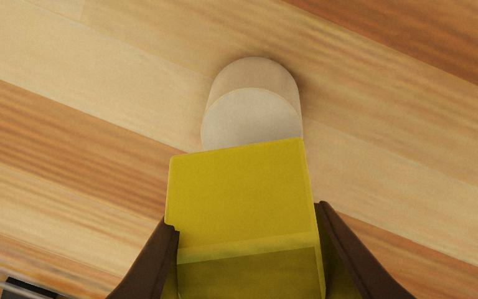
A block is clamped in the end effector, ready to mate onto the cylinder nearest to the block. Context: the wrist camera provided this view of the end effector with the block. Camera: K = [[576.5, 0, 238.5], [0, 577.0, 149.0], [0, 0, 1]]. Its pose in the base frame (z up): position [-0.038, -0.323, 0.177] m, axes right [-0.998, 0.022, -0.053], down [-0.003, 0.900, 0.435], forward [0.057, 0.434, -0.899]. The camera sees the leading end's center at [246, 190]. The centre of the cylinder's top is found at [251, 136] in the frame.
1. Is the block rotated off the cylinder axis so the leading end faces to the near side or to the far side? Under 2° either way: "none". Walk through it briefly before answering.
If it were straight, the block would be seen about 30° from end-on
It's seen about 45° from end-on
Its tail end leans 45 - 30 = 15° to the far side, so its leading end points to the near side
So: near side
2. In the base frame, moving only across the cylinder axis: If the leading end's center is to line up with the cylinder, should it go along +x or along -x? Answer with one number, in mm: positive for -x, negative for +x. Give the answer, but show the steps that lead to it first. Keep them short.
Move right ≈ 0.2 mm, along [-1.00, 0.09, 0.00]
Move to the far side ≈ 0.0 mm, along [0.09, 1.00, 0.00]
x: 0.2 × -1.0 + 0.0 × 0.09 = -0.2 mm
So: +0.2
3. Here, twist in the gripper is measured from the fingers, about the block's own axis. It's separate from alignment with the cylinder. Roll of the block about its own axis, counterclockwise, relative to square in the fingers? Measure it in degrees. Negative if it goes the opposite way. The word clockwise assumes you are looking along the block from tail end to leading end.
+11
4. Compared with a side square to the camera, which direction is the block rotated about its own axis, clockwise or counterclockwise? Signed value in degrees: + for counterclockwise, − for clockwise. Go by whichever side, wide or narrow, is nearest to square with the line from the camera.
+8
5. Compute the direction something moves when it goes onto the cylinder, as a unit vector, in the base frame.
[0.00, 0.00, -1.00]
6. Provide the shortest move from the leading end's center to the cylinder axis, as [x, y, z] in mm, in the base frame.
[-0.2, 0.0, 0.0]
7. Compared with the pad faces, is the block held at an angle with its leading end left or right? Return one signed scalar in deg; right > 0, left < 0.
0
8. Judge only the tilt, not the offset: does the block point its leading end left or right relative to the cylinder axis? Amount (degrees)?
left, 5°
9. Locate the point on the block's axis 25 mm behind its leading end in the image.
[250, 278]
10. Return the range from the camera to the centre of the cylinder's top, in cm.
16.1 cm
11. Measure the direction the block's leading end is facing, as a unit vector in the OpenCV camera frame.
[-0.02, -0.66, 0.75]
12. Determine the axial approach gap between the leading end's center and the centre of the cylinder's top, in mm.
29.9 mm
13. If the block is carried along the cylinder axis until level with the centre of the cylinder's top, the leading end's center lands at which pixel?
[250, 136]
